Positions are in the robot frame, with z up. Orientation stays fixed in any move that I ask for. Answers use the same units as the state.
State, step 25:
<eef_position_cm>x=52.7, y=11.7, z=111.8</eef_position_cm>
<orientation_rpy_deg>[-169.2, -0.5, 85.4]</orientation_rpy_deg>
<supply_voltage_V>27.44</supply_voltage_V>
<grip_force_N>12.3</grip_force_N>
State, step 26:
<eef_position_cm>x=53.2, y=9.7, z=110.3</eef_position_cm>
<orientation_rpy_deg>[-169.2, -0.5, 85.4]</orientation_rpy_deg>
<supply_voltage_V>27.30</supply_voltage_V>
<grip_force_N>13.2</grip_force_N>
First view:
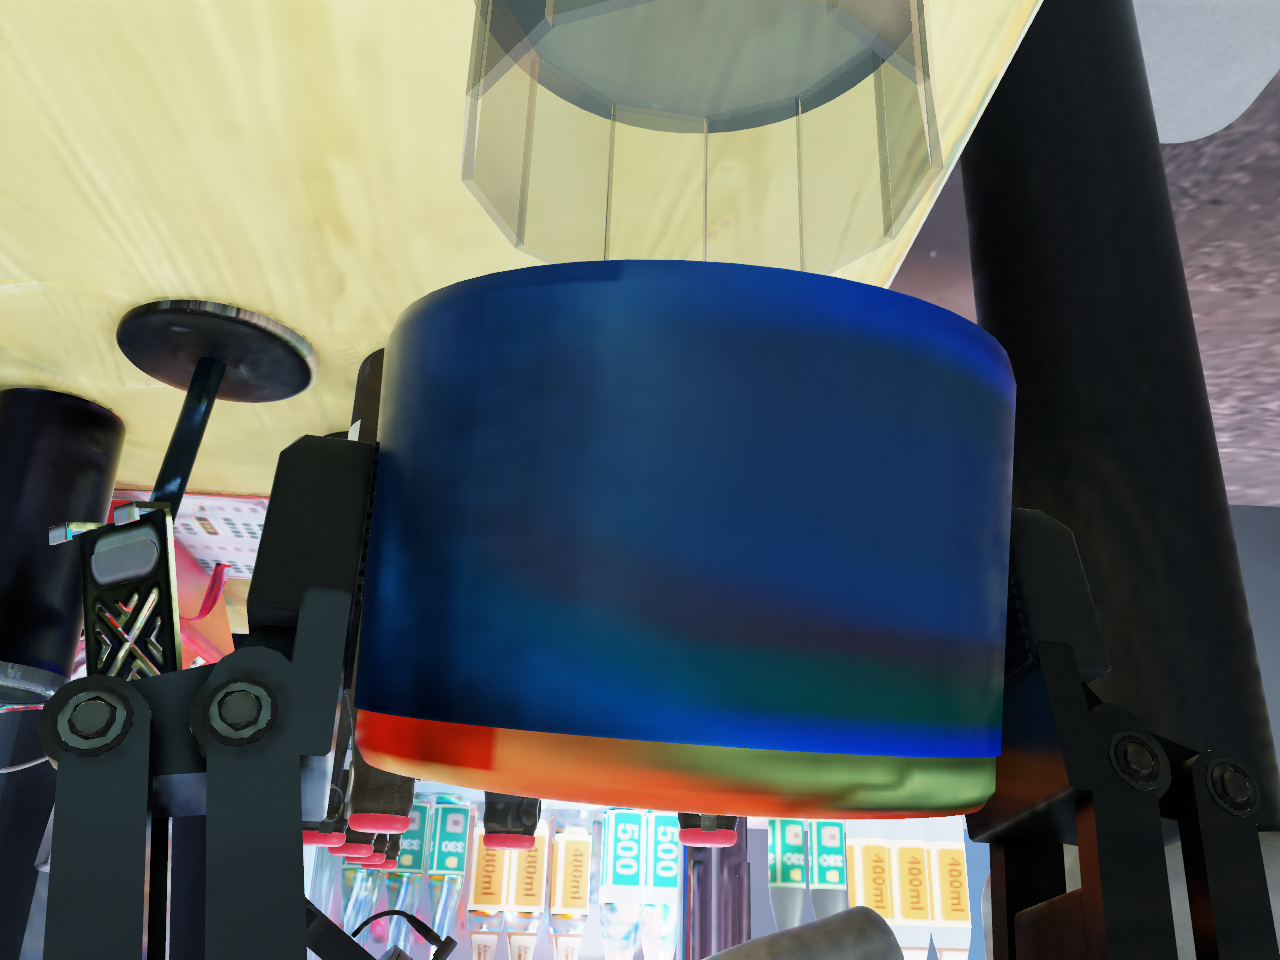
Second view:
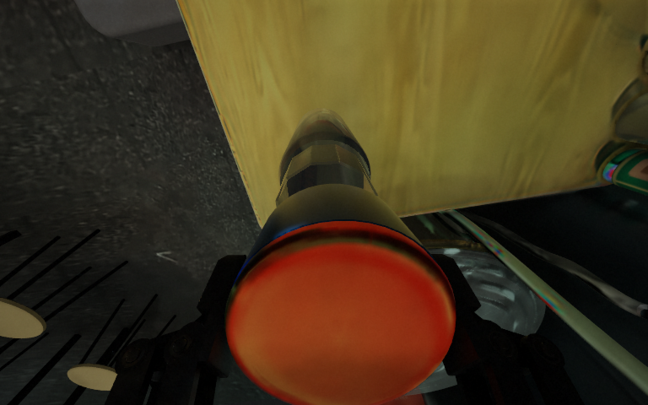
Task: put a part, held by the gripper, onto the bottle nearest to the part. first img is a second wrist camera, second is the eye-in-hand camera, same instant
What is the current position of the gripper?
x=53.2, y=9.7, z=110.3
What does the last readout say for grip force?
13.2 N
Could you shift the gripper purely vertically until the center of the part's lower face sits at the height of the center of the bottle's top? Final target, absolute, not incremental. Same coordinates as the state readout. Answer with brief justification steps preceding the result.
Now at x=53.2, y=9.7, z=110.3
Move by x=0.0, y=0.0, z=-2.9
x: 53.2 + 0.0 = 53.2
y: 9.7 + 0.0 = 9.7
z: 110.3 - 2.9 = 107.4
Final answer: x=53.2, y=9.7, z=107.4
